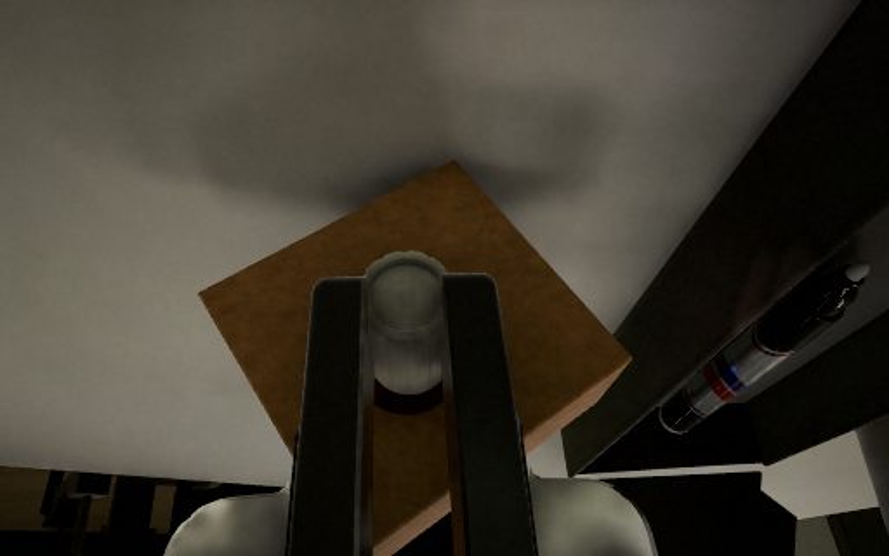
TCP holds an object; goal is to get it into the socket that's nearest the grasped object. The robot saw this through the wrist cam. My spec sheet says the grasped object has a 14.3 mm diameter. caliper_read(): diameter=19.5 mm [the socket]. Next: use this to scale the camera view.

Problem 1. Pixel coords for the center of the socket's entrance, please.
(407, 361)
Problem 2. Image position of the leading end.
(409, 354)
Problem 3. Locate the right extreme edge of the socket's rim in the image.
(461, 360)
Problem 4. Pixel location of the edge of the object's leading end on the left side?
(368, 355)
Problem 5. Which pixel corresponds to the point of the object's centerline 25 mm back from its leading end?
(406, 302)
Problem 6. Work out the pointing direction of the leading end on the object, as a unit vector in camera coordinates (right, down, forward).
[-0.04, 0.40, 0.91]
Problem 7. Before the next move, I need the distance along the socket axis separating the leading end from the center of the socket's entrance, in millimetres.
2.6 mm
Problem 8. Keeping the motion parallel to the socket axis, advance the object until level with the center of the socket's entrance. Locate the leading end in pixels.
(409, 360)
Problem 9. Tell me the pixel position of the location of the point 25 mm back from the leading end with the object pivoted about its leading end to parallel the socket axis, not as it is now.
(409, 285)
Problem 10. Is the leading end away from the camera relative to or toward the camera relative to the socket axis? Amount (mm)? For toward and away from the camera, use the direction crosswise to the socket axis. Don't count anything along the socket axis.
Away, 0.2 mm
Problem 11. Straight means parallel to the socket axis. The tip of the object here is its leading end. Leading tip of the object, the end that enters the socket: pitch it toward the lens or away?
Toward the lens
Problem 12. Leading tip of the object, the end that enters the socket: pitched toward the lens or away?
Away
